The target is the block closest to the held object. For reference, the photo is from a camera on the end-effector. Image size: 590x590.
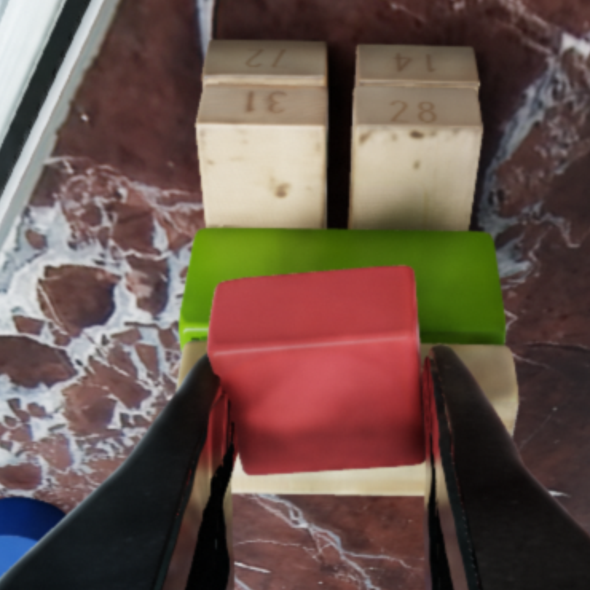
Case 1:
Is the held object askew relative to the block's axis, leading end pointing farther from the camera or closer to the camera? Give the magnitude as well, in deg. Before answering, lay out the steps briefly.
If it were straight, the held object would be seen about 46° from end-on
It's seen about 46° from end-on
Its tail end leans 46 - 46 = 0°
So: 0°

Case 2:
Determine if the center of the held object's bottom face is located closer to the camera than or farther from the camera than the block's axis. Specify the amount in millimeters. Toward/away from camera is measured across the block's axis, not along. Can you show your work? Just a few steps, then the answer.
Leading end at (325, 340), block at (345, 452)
Gap along the axis ≈ 0.8 mm
Pushed straight on, it lands at (325, 336)
Its miss has a component of 114.8 px closer to the camera
Scale that way ≈ 3.83 px/mm
Offset = 114.8 / 3.83 = 30.0 mm
So: 30.0 mm closer

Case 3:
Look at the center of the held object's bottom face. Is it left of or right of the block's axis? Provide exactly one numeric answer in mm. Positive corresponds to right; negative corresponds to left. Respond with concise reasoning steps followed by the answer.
Leading end at (325, 340), block at (345, 452)
Gap along the axis ≈ 0.8 mm
Pushed straight on, it lands at (325, 336)
Its miss has a component of 21.9 px left
Scale that way ≈ 5.82 px/mm
Offset = 21.9 / 5.82 = 3.8 mm
So: -3.8

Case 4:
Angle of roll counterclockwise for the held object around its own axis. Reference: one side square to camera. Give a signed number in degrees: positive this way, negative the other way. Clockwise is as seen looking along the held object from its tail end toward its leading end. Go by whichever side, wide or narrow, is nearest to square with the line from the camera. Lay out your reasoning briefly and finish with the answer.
Across its leading end, its midline runs from (233, 347) to (419, 333)
Square to the camera, that would run from (231, 338) to (419, 342)
So it's rolled about 8° counterclockwise
So: 8

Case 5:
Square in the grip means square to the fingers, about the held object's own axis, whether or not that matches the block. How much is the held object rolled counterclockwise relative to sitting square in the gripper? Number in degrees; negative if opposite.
7

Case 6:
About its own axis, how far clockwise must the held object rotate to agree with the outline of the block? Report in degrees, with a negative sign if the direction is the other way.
7

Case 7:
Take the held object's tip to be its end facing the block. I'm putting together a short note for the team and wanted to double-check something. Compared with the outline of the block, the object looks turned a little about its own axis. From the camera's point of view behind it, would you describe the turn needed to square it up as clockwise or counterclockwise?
Clockwise
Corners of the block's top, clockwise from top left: (173, 398), (521, 402), (501, 500), (189, 496)
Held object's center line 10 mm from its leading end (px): (324, 387)
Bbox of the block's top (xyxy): [173, 398, 521, 500]
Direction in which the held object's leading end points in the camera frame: [0.02, -0.72, 0.70]
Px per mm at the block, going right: 5.5
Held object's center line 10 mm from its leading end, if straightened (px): (324, 386)
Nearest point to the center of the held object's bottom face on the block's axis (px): (345, 455)
